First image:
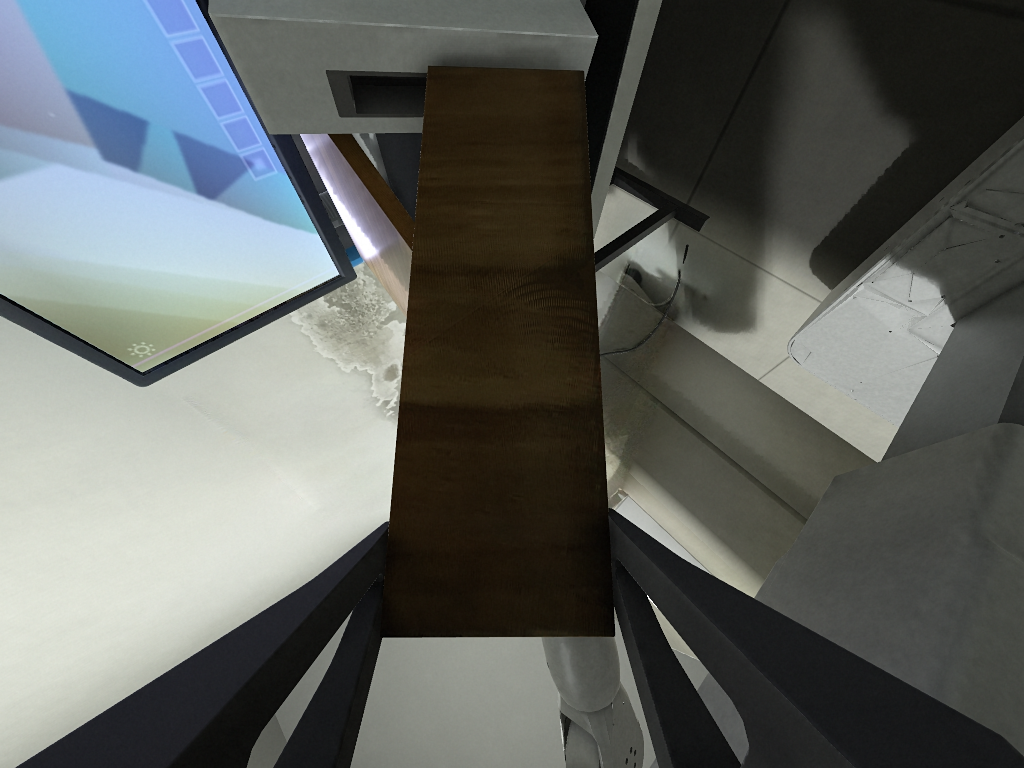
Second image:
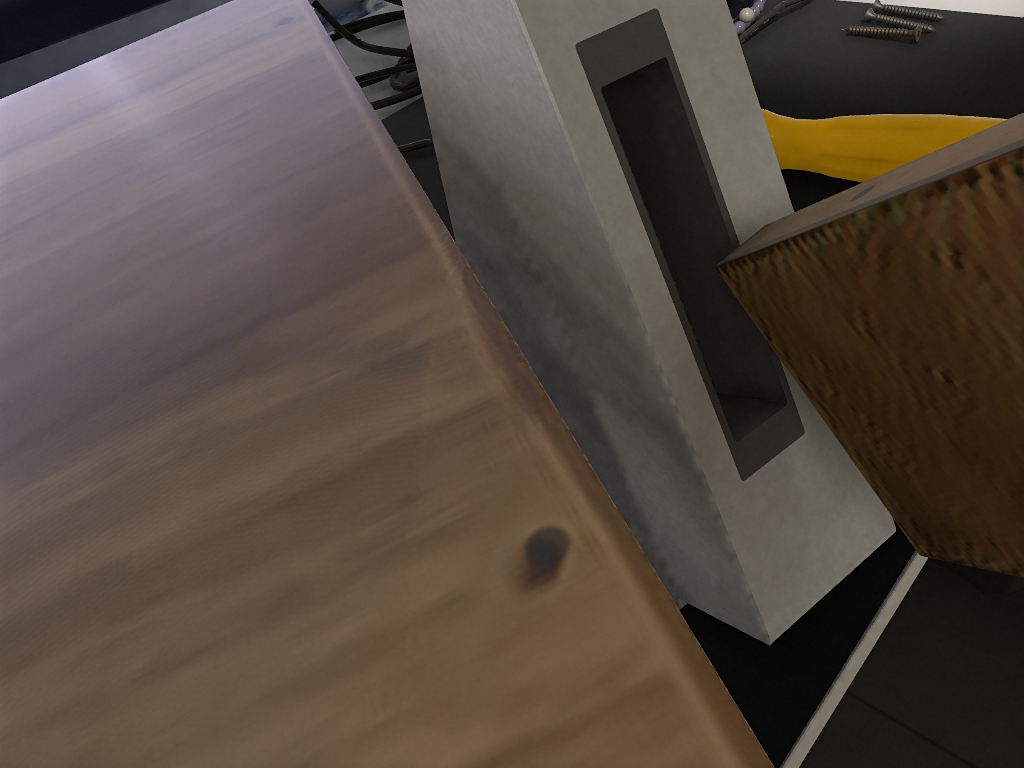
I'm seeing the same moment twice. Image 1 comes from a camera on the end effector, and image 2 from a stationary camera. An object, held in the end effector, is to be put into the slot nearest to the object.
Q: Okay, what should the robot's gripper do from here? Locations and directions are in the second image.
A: Tilt the object's tail end 8° down in the image and 13° away from the camera, pivoting on its leading end. Turn it 8° clockwise, as seen from its tail end. Move the object 22 mm up in the image and 25 mm towards the camera. Then slide it straight in.
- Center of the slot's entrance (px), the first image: (429, 96)
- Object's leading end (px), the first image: (506, 84)
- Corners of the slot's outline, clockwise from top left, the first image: (346, 75), (503, 79), (499, 113), (356, 113)
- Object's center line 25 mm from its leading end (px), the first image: (505, 130)
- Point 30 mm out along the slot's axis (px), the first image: (441, 143)
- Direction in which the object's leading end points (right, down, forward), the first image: [0.01, -0.97, 0.23]
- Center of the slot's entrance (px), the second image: (702, 260)
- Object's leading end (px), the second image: (843, 393)
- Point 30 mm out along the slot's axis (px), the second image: (844, 251)
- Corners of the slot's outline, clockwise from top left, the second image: (599, 87), (666, 56), (788, 404), (735, 443)
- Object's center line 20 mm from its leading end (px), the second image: (927, 388)
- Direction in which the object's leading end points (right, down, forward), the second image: [-0.25, 0.05, 0.97]
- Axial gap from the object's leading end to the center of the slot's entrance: 10 mm
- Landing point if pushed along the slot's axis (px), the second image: (798, 387)
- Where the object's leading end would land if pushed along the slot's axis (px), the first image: (500, 69)
